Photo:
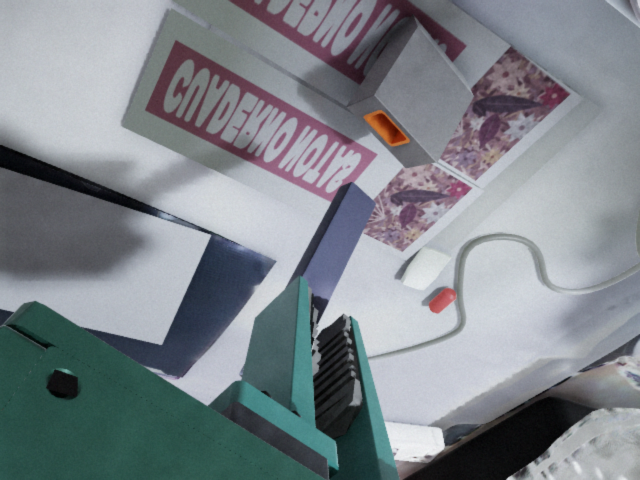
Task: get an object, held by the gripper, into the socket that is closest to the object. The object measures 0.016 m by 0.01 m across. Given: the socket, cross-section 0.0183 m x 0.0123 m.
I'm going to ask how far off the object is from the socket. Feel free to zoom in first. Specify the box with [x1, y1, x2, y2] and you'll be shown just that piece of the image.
[250, 60, 500, 310]
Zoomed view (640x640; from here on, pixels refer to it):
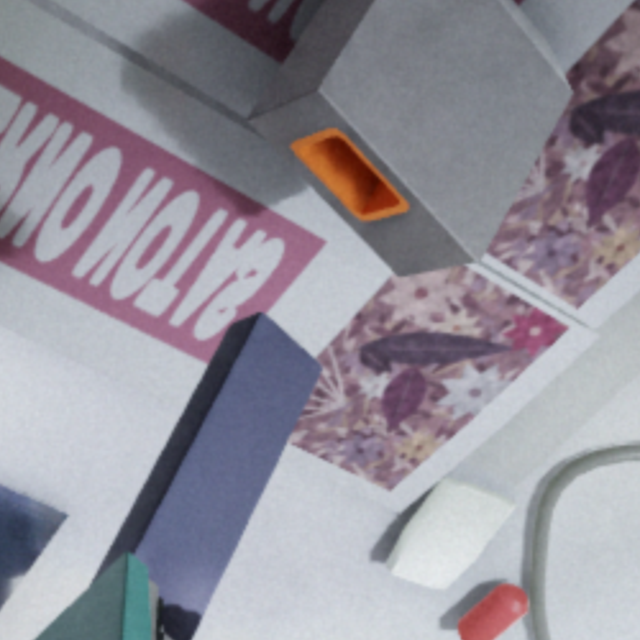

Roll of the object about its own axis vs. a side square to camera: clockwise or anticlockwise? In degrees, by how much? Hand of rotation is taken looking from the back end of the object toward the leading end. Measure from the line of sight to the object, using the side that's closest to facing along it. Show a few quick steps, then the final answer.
Across its leading end, its midline runs from (244, 315) to (308, 373)
Square to the camera, that would run from (235, 323) to (318, 365)
So it's rolled about 26° clockwise
So: clockwise, 26°

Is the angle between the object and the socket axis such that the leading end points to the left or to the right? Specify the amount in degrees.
left, 3°

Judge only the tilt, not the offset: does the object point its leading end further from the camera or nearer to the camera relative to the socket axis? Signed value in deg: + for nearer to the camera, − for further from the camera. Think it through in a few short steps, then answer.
If it were straight, the object would be seen about 65° from end-on
It's seen about 57° from end-on
Its back end leans 65 - 57 = 8° nearer to the camera, so its leading end points further from the camera
So: -8
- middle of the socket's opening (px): (349, 176)
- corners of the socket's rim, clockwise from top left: (296, 149), (338, 134), (403, 204), (360, 216)
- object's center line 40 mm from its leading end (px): (179, 535)
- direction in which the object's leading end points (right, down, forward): [0.42, -0.79, 0.44]
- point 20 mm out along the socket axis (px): (298, 260)
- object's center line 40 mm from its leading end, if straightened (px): (160, 538)
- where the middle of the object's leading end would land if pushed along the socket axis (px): (373, 183)
